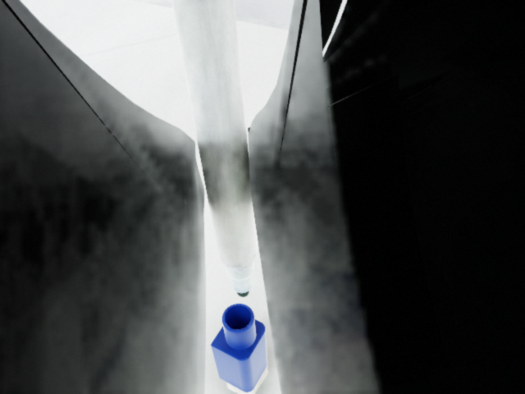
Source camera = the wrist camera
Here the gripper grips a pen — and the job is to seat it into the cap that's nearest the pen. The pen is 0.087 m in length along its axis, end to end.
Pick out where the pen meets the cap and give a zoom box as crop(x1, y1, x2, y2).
crop(180, 200, 340, 360)
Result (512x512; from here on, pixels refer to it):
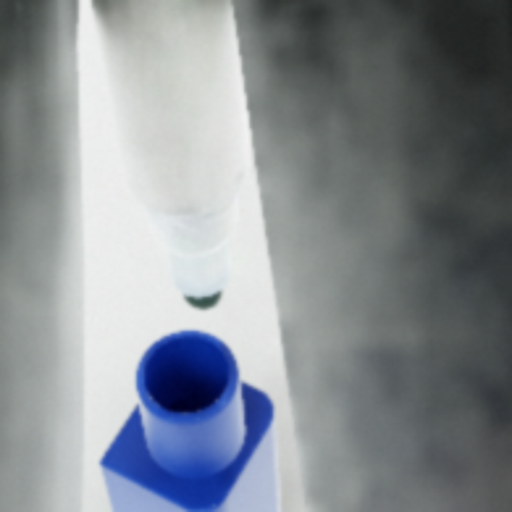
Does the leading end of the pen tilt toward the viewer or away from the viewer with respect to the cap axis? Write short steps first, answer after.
Leading end at (204, 301)
20 mm back along its center line: (180, 127)
If it were straight, that would be at (184, 144)
The difference has a component of 18.0 px away from the viewer
At about 11.07 px/mm, that's 18.0 / 11.07 = 1.6 mm
Its back end leans asin(1.6 / 20) = 5° that way, so its leading end points toward the viewer
Final answer: toward
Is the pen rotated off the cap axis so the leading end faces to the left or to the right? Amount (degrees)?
0 degrees
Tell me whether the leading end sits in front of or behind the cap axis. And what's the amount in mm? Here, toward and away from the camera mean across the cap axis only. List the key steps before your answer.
Leading end at (204, 301), cap at (186, 374)
Gap along the axis ≈ 13.5 mm
Pushed straight in, it lands at (215, 388)
Its miss has a component of 18.3 px toward the viewer
Scale that way ≈ 10.34 px/mm
Offset = 18.3 / 10.34 = 1.8 mm
Final answer: 1.8 mm in front
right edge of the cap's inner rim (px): (229, 367)
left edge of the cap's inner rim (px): (144, 380)
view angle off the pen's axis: 38 degrees
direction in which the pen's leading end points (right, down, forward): [0.06, 0.75, 0.66]
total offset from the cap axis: 2.9 mm
